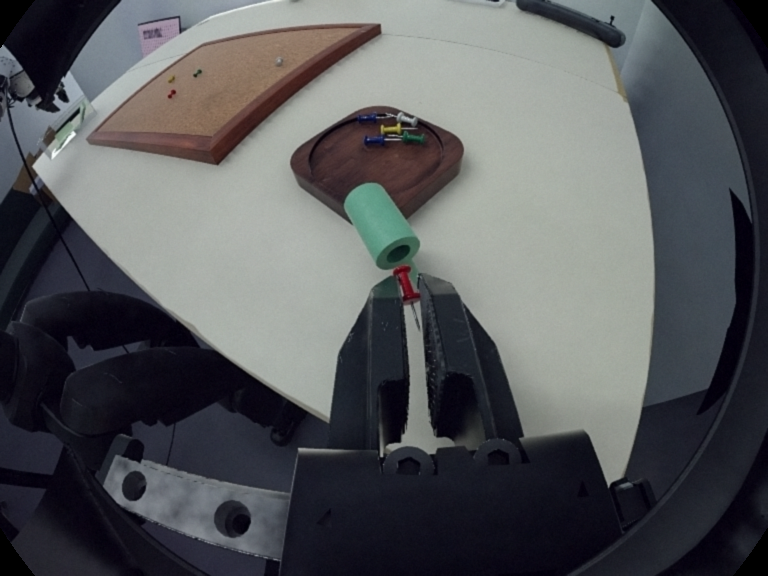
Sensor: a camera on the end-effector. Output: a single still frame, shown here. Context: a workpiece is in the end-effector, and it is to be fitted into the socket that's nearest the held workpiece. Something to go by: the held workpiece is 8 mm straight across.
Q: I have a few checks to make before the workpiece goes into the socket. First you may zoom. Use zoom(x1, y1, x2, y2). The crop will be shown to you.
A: zoom(350, 220, 470, 340)
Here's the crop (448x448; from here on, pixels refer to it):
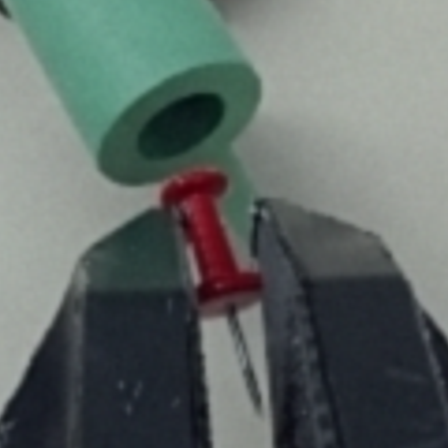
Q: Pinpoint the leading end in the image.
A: [191, 181]
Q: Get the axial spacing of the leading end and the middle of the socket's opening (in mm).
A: 5 mm
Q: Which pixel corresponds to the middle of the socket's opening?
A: [181, 126]
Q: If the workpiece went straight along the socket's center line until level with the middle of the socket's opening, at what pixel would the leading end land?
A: [168, 144]
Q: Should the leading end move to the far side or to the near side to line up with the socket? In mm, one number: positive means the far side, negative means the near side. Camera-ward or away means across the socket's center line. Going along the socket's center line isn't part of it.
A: -2
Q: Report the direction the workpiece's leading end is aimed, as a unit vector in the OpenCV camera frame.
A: [-0.24, -0.90, 0.36]
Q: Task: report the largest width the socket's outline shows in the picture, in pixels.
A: 100 px
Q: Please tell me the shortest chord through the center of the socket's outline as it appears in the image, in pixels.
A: 50 px
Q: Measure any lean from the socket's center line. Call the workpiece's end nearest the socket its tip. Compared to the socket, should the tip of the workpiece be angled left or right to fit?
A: Left.
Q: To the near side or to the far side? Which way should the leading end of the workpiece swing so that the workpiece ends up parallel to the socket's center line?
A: far side
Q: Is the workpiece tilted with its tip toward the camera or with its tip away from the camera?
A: It's tilted 3° with its tip toward the camera.
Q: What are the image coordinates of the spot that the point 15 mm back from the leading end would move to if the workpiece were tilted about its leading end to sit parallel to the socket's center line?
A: [268, 310]
